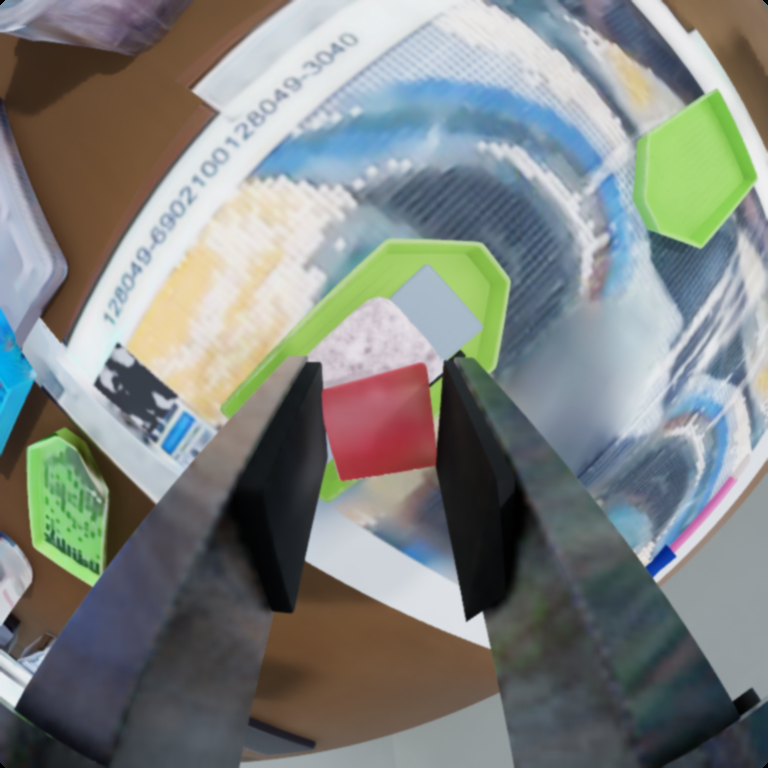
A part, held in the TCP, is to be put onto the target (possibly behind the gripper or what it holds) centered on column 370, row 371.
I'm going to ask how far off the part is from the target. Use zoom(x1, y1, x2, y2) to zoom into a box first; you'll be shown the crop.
zoom(250, 270, 530, 550)
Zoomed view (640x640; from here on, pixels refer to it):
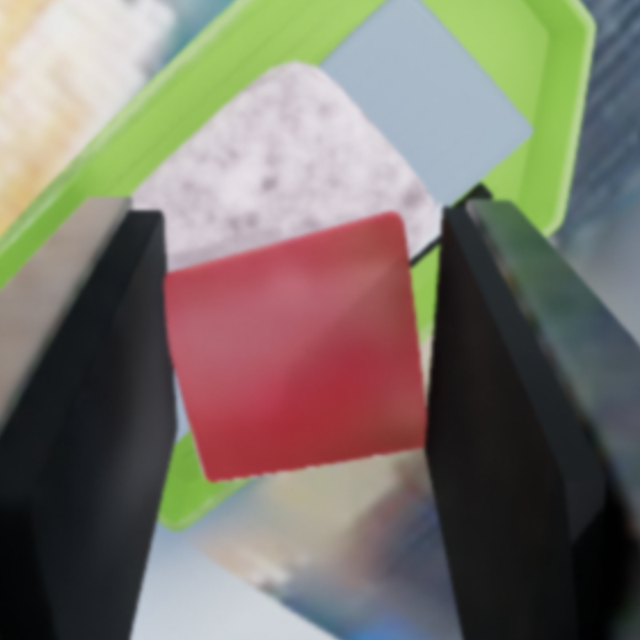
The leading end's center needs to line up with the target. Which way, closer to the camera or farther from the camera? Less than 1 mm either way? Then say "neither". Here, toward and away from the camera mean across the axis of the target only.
Closer
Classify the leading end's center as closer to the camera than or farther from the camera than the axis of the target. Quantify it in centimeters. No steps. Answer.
0.22 cm farther
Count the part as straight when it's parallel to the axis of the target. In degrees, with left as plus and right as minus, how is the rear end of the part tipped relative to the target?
+5°
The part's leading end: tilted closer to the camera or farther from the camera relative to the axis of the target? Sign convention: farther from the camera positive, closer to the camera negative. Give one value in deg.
-3
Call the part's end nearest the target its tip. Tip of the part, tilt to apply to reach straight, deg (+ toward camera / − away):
-3°
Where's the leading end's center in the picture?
[296, 351]
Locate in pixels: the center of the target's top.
[275, 232]
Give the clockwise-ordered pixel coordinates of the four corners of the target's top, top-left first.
[103, 239], [298, 60], [444, 227], [255, 387]
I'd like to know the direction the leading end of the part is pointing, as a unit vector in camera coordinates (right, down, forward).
[-0.01, -0.39, 0.92]
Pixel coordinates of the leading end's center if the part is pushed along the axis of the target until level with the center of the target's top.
[277, 249]
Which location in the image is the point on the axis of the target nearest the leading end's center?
[293, 330]
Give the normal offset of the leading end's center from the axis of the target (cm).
0.22
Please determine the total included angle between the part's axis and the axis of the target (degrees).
6
